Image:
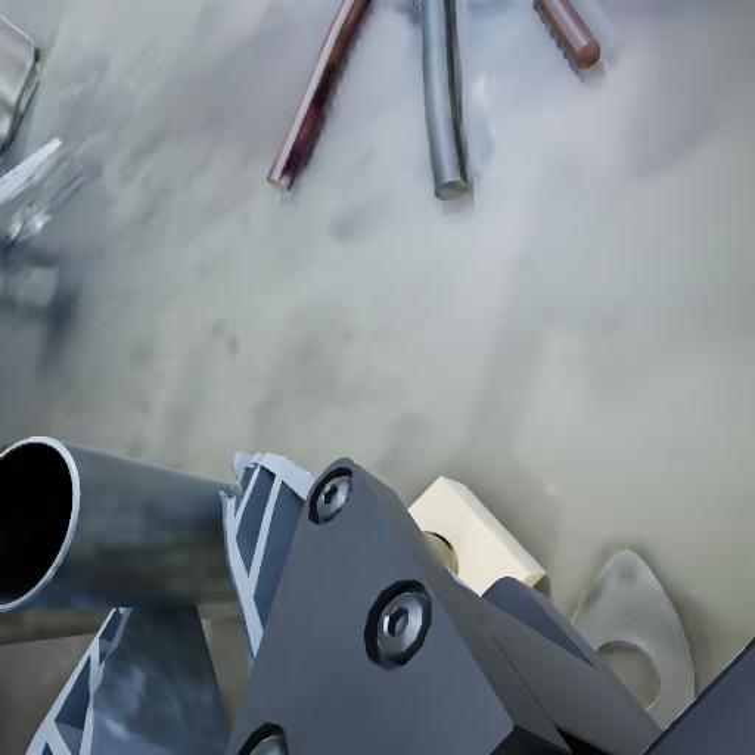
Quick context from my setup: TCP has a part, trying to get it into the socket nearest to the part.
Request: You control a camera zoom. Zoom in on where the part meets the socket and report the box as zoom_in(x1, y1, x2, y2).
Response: zoom_in(380, 500, 530, 650)
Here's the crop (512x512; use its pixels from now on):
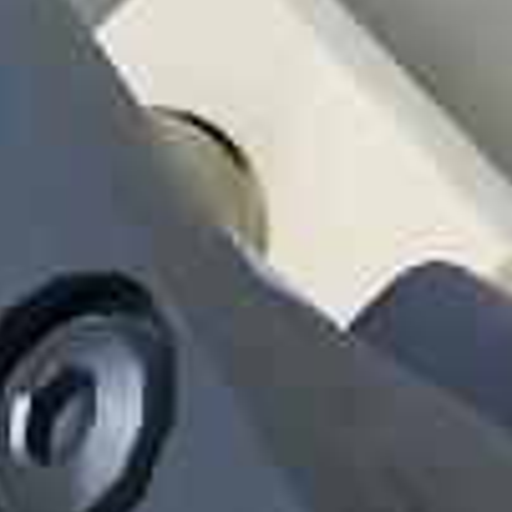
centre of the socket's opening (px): x=157, y=224
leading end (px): x=151, y=221
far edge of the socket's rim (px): x=51, y=227
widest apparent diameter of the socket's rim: 242 px
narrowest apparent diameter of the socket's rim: 216 px
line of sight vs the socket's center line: 21°
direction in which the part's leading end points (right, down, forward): [0.40, 0.32, 0.86]
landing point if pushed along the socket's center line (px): x=160, y=221
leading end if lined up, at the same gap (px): x=148, y=225
